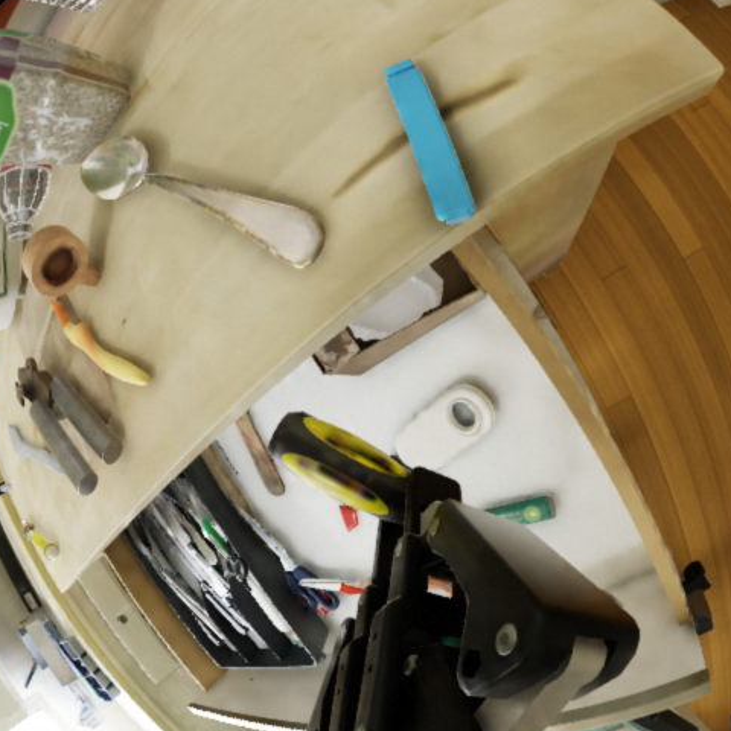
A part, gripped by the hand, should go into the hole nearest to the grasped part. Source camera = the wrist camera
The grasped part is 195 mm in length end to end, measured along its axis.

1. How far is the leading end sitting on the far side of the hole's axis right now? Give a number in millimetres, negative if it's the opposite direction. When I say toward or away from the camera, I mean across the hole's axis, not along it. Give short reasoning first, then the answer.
Leading end at (277, 430), hole at (60, 267)
Gap along the axis ≈ 180.0 mm
Pushed straight in, it lands at (89, 263)
Its miss has a component of 19.0 px to the far side
Scale that way ≈ 1.22 px/mm
Offset = 19.0 / 1.22 = 15.6 mm
So: 15.6
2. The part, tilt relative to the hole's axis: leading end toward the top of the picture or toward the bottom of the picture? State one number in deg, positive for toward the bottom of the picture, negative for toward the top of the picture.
10
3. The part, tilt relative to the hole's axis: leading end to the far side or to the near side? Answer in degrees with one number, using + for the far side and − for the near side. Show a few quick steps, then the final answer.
If it were straight, the part would be seen about 69° from end-on
It's seen about 79° from end-on
Its back end leans 79 - 69 = 10° to the far side, so its leading end points to the near side
So: -10
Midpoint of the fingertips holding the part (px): (419, 498)
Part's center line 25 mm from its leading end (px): (330, 459)
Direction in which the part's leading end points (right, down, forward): [-0.88, -0.48, -0.02]
